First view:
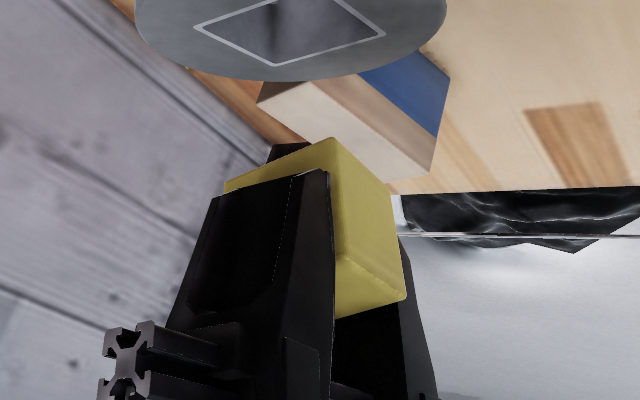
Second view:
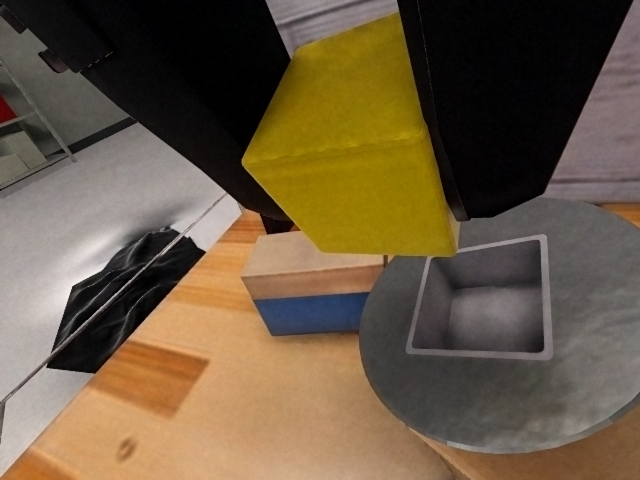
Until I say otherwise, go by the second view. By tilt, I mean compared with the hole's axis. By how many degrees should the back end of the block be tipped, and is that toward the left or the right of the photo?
8°, toward the left.
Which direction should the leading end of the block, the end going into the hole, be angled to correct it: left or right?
right
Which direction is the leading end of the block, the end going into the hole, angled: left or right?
left
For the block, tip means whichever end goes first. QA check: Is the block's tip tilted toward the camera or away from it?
The tip is tilted 21° away from the camera.
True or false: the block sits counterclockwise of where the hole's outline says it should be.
False.
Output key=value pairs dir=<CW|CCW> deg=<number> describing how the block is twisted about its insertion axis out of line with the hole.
dir=CW deg=2
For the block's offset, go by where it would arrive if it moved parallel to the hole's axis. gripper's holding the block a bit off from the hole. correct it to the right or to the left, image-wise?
to the right
